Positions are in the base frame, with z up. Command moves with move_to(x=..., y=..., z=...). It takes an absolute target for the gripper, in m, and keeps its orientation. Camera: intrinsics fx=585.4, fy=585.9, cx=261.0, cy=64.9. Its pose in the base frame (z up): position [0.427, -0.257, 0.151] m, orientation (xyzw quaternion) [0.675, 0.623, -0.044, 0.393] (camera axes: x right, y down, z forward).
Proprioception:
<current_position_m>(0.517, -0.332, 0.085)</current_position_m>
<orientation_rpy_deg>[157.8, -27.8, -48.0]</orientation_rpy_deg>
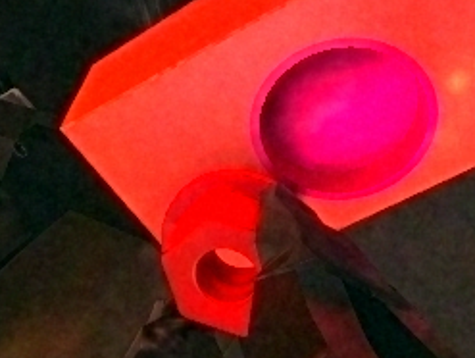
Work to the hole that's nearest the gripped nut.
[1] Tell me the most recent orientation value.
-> [157.8, -27.8, -48.0]

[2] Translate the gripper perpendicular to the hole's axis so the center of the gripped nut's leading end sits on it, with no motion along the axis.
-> move_to(x=0.502, y=-0.310, z=0.069)
